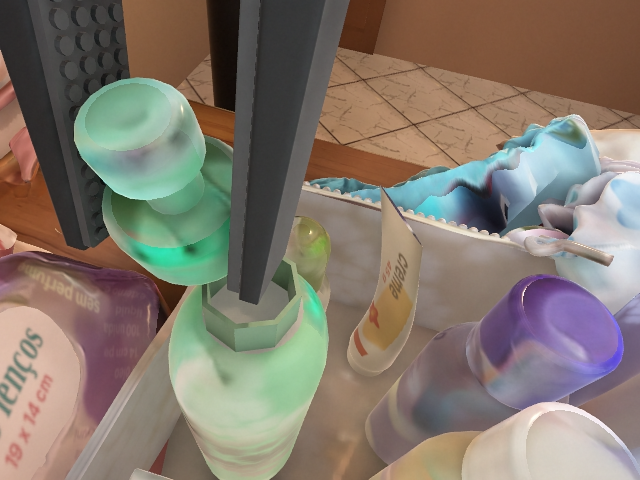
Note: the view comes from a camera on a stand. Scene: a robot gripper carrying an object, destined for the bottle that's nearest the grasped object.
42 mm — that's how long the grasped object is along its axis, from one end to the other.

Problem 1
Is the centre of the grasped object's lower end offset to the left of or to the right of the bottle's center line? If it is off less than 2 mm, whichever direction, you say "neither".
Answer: left
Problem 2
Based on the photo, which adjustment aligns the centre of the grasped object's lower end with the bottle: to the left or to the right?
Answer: right
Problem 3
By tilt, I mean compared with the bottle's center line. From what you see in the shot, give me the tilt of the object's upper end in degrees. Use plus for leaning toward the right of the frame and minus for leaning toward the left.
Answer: -10°
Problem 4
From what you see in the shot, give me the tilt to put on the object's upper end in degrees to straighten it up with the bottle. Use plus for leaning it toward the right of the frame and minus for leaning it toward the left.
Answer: 10°
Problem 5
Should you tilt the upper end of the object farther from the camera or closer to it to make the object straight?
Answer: farther
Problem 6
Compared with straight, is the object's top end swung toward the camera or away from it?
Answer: The top end is swung toward the camera.
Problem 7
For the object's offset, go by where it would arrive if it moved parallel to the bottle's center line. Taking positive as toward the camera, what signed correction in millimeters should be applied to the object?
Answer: +12.3 mm
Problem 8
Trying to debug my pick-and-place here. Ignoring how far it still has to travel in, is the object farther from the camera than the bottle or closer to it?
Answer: Farther
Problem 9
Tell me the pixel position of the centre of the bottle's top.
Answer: [251, 283]
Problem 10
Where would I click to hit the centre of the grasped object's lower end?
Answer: [197, 224]
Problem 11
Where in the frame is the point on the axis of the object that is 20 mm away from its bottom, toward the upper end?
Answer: [172, 185]
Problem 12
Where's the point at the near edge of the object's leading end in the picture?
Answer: [204, 285]
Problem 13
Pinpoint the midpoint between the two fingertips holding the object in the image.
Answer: [182, 243]
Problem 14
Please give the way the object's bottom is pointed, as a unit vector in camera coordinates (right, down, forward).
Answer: [-0.02, 0.38, 0.92]
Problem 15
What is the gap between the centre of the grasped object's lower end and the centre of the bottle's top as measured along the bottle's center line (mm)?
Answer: 11.8
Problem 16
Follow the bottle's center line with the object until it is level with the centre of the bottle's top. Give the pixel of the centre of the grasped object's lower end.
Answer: [201, 251]
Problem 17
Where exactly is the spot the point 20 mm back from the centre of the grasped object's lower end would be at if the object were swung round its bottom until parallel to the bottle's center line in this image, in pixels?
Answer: [188, 164]
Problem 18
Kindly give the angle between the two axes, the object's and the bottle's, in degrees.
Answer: 18
